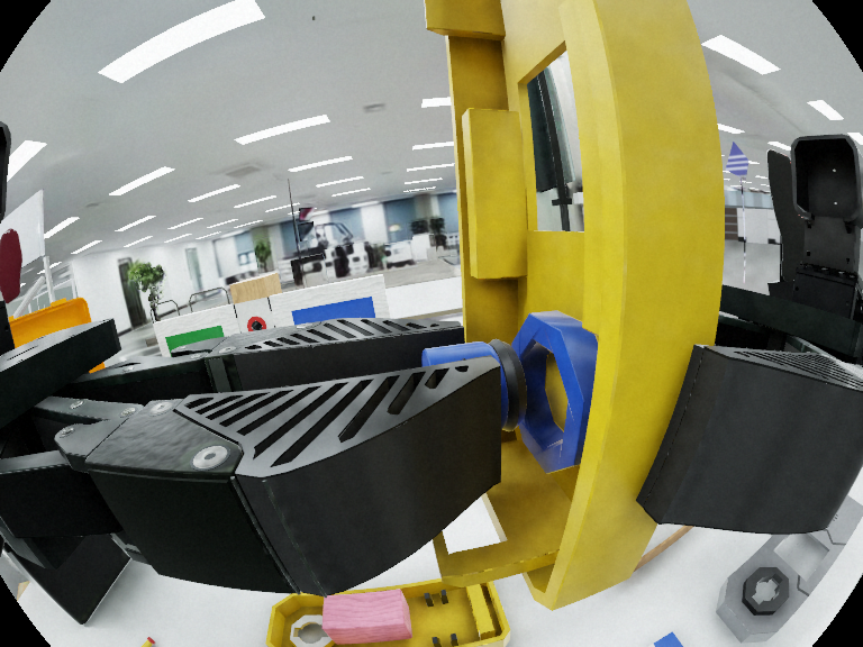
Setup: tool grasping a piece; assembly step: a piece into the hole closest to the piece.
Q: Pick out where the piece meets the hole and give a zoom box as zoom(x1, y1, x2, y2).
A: zoom(410, 250, 670, 510)
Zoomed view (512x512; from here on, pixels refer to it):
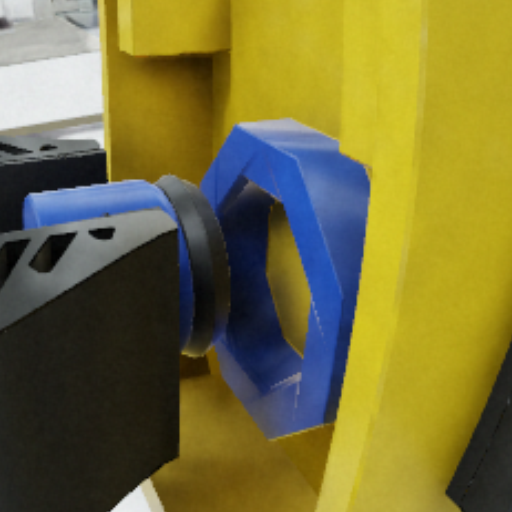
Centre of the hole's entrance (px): (254, 287)
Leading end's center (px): (199, 262)
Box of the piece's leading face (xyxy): [170, 177, 235, 347]
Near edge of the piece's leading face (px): (231, 255)
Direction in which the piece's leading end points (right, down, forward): [0.98, -0.12, 0.13]
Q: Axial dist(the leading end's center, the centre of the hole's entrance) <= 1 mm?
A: No
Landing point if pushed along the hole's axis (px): (240, 256)
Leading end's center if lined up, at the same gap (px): (212, 295)
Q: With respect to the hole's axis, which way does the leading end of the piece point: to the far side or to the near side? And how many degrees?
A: Near side, 1°
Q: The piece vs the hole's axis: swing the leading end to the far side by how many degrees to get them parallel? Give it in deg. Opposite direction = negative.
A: 1
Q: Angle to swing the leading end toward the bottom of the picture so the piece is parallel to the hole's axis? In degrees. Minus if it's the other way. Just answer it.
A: 1
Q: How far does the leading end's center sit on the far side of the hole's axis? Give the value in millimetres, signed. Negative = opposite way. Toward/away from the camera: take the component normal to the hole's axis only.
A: 3
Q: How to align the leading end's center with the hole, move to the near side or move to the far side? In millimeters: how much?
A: Near side, 3 mm
